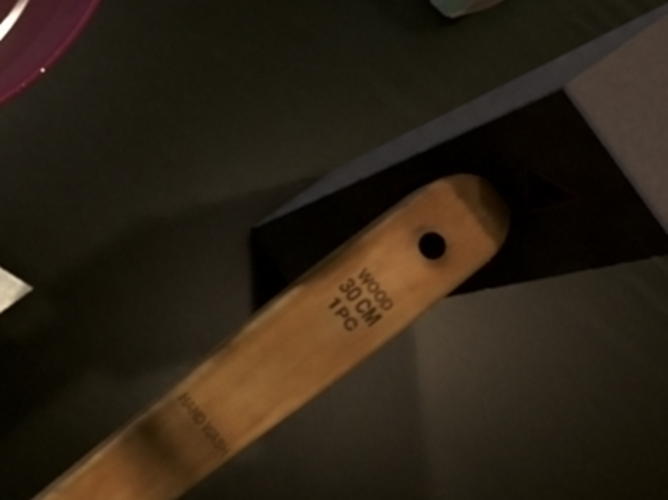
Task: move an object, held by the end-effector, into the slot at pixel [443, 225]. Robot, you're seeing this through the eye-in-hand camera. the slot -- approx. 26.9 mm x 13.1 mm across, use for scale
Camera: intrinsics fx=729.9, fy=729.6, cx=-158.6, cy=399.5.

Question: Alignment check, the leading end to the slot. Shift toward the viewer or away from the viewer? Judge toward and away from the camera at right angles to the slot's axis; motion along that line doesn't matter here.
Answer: away

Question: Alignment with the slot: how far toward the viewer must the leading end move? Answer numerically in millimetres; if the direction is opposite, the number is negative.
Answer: -20

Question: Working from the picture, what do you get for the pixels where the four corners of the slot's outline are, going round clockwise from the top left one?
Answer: (394, 190), (433, 174), (496, 262), (452, 272)

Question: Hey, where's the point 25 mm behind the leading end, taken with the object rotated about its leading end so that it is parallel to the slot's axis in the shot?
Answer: (399, 257)

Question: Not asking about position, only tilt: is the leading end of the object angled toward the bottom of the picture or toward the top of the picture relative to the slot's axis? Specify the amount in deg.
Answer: 3.4° up

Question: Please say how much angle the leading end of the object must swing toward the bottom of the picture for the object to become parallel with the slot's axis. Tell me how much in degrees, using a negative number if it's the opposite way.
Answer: 3.4

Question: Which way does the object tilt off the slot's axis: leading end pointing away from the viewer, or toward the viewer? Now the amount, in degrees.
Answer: 4.3° away

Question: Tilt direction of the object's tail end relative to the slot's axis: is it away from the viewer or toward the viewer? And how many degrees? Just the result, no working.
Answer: 4.3° toward

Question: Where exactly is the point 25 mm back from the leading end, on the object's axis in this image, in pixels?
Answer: (409, 258)

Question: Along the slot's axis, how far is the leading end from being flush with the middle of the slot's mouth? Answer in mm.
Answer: 3 mm

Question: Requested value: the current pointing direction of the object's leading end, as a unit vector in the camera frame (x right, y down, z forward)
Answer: [0.80, -0.60, 0.09]

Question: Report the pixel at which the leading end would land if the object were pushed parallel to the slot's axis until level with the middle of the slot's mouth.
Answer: (498, 188)

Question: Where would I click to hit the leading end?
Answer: (486, 196)
